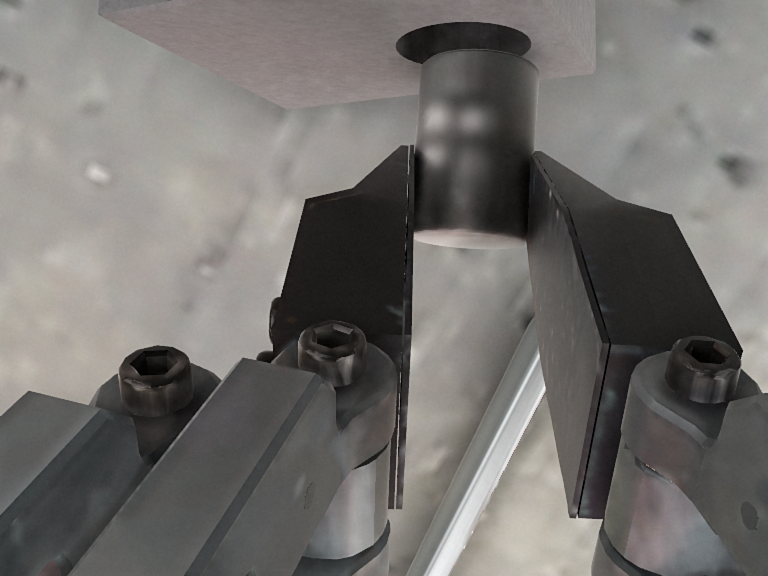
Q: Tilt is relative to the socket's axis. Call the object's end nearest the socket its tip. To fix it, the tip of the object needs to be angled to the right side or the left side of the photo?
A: It needs to be angled to the left side.
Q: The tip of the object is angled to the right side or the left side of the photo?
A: It is angled to the right side.
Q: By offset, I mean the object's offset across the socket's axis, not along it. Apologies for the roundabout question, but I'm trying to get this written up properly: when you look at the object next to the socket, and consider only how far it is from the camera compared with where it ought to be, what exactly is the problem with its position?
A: It's too far from the camera
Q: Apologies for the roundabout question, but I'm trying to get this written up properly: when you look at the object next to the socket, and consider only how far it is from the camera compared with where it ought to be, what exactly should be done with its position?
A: Move it closer to the camera
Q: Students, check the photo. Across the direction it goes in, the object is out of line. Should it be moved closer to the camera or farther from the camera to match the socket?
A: Closer
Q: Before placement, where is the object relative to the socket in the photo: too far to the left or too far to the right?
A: It's too far to the right.
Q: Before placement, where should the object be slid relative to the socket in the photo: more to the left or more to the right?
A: It should be slid more to the left.
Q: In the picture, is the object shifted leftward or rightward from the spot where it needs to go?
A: It's shifted rightward.
